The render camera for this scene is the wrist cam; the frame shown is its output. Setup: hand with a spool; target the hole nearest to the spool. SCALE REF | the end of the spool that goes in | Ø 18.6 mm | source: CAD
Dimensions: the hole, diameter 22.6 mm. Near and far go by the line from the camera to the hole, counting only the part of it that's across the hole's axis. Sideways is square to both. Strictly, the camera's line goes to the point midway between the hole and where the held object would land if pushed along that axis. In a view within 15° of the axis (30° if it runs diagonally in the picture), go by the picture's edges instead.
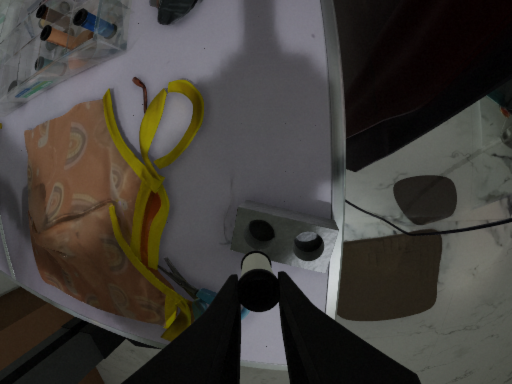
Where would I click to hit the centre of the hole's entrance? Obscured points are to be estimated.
x=259, y=234
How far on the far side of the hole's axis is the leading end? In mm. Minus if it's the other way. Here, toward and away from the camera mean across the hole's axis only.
8
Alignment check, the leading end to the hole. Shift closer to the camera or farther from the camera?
Closer
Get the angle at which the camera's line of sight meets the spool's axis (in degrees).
12.3
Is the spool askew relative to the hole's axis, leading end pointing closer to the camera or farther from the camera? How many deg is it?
16.2° farther
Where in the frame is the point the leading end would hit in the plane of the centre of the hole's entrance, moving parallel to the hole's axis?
x=263, y=248
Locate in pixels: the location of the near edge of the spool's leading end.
x=262, y=251
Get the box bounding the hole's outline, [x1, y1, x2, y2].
[243, 219, 274, 249]
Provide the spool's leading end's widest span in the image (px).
30
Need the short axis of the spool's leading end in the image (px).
29
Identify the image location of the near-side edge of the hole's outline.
x=266, y=221
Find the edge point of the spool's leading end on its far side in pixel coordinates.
x=249, y=277
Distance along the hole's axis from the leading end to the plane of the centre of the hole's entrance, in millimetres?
28 mm
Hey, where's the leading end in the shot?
x=256, y=264
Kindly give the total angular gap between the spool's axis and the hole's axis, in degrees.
16.7
